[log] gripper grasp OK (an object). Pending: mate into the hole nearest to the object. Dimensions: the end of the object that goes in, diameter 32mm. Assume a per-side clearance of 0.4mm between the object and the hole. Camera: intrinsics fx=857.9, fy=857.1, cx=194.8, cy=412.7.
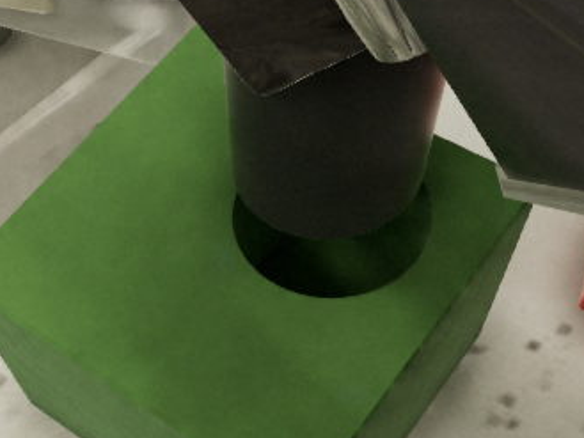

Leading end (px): (326, 166)
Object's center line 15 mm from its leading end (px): (331, 97)
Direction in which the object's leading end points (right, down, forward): [0.08, 0.44, 0.90]
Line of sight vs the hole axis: 37°
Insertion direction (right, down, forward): [0.10, 0.41, 0.91]
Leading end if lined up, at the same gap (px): (331, 201)
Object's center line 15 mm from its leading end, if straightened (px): (330, 99)
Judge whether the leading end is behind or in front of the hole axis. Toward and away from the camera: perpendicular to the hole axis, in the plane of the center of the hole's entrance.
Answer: Behind
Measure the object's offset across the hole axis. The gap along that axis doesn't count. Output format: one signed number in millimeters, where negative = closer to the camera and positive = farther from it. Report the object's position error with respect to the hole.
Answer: 7.3
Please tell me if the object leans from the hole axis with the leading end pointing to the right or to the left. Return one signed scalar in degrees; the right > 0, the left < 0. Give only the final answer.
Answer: -1
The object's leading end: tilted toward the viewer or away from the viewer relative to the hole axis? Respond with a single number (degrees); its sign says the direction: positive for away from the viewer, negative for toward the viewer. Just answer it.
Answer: -2
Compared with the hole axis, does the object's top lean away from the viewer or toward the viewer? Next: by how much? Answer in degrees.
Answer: Away, 2°
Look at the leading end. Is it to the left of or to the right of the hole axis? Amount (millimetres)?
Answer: Left, 1.3 mm
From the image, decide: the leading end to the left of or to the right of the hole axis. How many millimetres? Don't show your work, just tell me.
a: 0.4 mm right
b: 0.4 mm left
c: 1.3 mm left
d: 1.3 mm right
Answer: c
